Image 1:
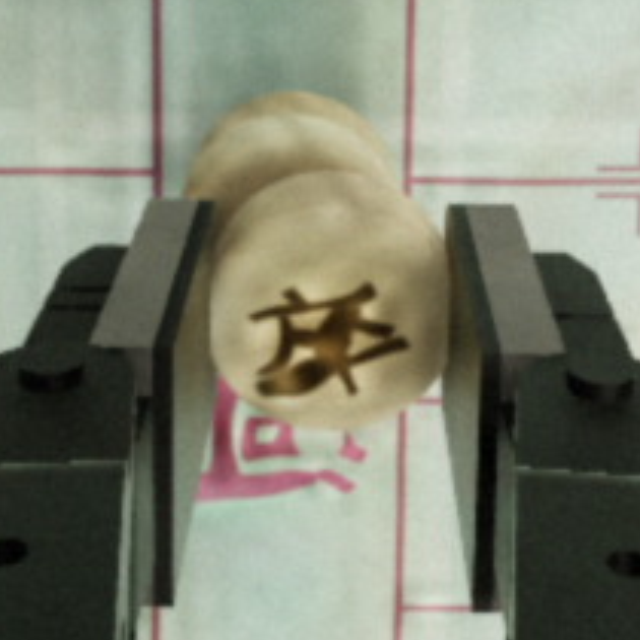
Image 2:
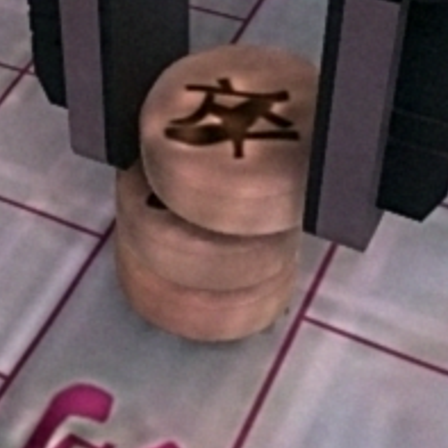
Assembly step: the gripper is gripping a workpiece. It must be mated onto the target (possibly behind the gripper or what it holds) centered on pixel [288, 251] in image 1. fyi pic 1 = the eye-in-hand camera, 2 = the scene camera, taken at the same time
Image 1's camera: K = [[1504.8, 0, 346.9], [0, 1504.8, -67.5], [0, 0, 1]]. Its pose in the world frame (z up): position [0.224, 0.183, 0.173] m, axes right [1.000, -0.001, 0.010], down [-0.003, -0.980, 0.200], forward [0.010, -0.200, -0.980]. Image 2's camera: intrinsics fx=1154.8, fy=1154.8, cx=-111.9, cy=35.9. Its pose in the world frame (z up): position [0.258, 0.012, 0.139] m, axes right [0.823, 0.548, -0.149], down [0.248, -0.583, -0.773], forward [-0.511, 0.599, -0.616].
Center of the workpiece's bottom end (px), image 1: (330, 275)
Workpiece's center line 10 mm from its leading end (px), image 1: (329, 327)
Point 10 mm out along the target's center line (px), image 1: (286, 292)
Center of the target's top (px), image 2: (209, 174)
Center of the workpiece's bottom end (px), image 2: (242, 161)
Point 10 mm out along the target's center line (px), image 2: (211, 119)
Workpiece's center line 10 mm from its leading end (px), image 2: (242, 109)
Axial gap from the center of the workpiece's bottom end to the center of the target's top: 5 mm
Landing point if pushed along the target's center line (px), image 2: (240, 187)
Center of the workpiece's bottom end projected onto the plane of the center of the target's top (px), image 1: (330, 256)
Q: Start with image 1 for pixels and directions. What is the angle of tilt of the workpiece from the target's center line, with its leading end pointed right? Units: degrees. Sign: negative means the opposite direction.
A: 0
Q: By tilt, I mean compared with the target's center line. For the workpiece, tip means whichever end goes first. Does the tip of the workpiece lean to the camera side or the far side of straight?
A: It leans to the camera side, by 5°.
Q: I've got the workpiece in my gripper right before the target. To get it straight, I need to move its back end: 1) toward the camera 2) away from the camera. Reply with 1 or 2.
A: 1
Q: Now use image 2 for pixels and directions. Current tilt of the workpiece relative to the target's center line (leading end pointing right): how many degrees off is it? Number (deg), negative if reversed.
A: 2
